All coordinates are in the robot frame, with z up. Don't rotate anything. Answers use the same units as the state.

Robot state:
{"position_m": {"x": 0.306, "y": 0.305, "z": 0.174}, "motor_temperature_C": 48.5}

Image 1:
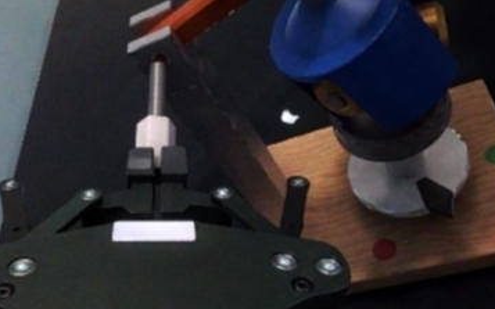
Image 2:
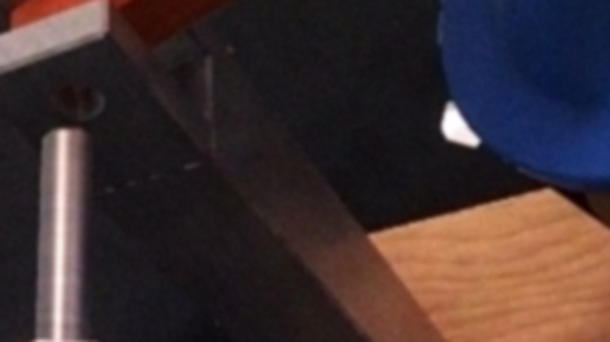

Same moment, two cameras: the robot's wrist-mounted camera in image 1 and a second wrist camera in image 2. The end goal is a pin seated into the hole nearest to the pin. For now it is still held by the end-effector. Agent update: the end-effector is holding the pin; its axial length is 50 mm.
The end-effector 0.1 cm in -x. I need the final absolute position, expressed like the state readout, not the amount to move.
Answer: {"x": 0.305, "y": 0.305, "z": 0.174}
